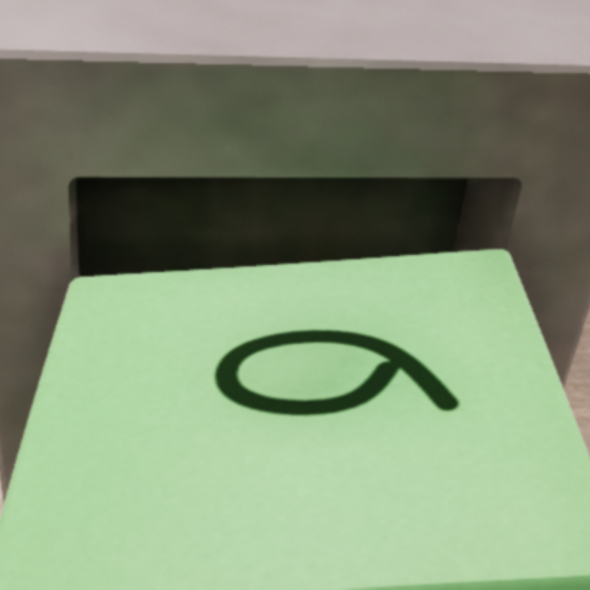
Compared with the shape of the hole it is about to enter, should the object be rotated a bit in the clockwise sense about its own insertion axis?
Yes

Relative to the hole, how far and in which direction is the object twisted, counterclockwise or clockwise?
It's twisted 7° counterclockwise.

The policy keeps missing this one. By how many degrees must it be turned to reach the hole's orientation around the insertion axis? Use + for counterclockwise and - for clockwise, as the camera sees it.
-7°

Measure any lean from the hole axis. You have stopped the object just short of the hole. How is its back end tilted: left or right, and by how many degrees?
Left, 6°

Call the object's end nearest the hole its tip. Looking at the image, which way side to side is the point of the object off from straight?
Right

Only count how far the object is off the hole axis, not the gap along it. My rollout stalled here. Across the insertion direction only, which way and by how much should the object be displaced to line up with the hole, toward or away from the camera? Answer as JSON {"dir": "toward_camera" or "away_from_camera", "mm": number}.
{"dir": "toward_camera", "mm": 7.5}

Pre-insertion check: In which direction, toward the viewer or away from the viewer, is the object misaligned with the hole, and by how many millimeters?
Away from the viewer, 7.5 mm

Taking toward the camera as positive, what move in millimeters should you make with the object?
7.5 mm

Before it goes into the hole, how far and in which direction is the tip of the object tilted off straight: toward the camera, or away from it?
6° away from the camera
